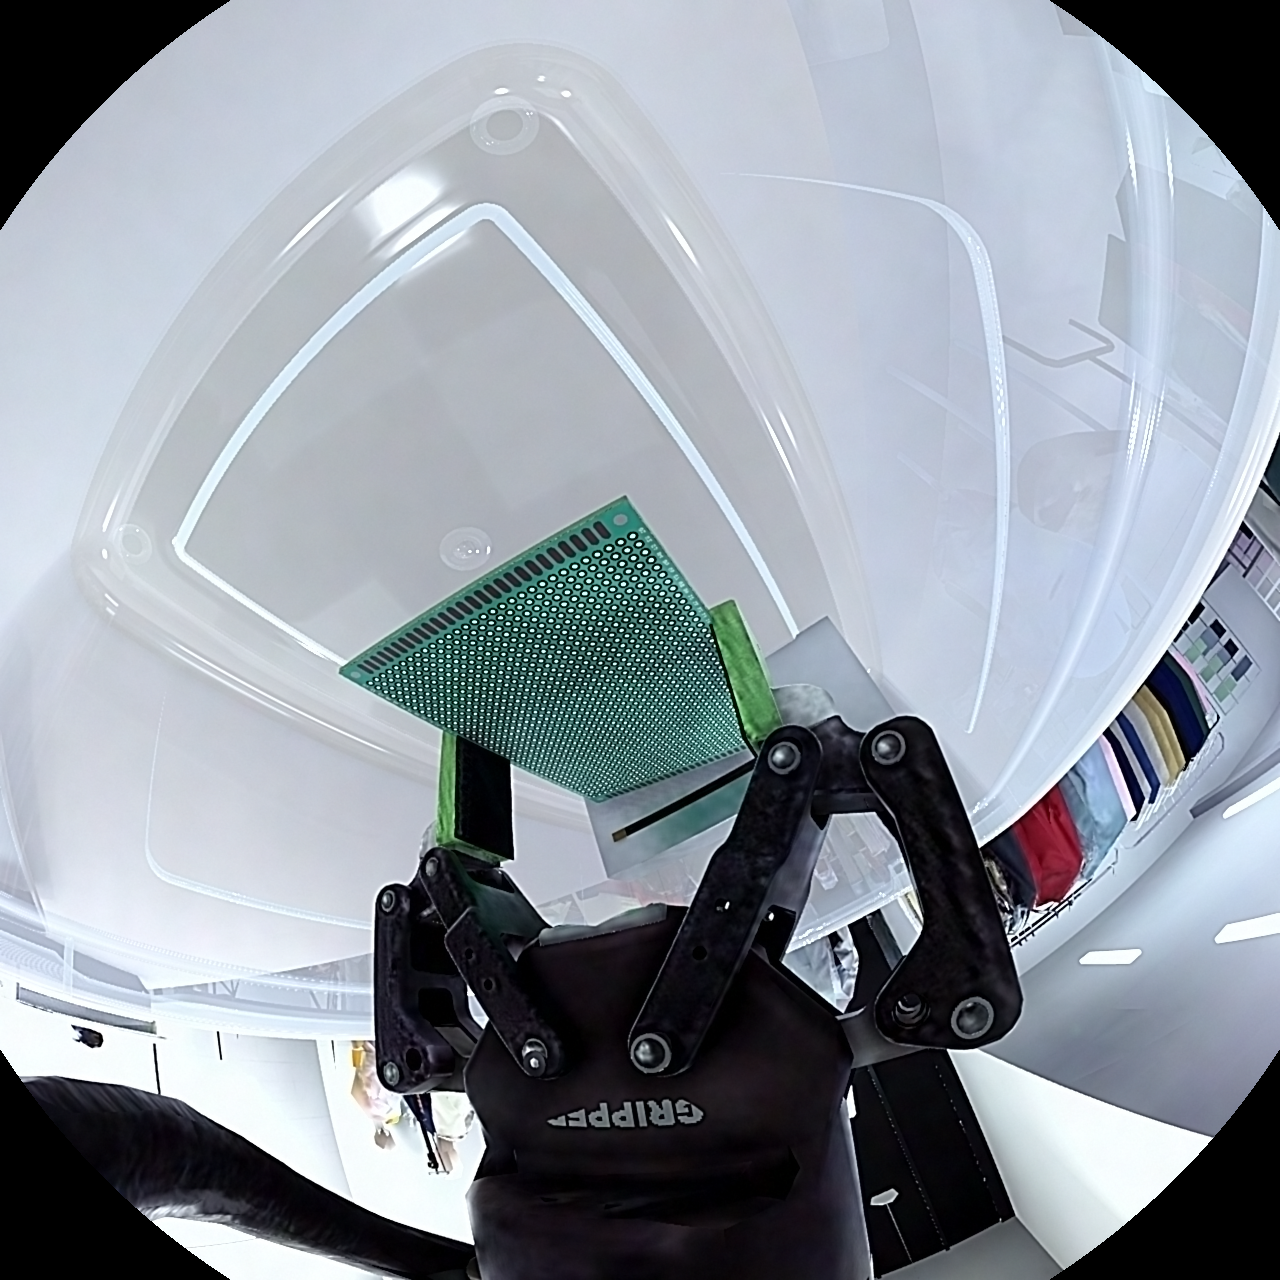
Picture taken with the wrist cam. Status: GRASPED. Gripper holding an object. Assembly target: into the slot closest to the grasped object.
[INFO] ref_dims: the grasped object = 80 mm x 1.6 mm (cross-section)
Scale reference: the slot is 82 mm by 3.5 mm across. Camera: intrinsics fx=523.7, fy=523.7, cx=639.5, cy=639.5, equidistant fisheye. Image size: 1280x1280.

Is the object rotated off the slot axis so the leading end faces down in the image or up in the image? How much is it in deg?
0.4 degrees down

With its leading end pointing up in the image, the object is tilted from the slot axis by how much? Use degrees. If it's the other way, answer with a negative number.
-0.4

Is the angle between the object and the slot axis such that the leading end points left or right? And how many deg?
0.8 degrees left

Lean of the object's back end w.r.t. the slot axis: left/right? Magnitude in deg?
0.8 degrees right

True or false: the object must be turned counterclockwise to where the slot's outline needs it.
True

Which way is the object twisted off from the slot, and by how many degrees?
Clockwise, 8.9°

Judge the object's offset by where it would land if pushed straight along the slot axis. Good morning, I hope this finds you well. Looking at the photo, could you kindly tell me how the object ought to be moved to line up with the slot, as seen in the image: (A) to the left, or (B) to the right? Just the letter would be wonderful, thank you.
B

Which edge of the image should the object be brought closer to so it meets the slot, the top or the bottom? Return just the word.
bottom

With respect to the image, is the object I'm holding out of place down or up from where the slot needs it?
up

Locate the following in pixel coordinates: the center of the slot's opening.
[714, 785]

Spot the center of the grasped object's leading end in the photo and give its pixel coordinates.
[688, 769]

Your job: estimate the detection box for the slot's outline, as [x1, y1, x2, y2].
[624, 728, 810, 835]

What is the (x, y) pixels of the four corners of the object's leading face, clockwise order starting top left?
[597, 799], [788, 728], [789, 732], [598, 803]

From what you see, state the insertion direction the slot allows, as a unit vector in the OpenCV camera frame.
[0.47, 0.46, 0.75]

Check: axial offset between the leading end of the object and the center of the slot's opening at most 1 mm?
No

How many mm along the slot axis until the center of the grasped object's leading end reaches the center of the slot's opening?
10.1 mm

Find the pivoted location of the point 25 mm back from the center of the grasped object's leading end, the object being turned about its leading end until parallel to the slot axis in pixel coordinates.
[658, 750]

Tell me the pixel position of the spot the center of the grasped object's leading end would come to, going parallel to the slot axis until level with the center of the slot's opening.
[698, 776]
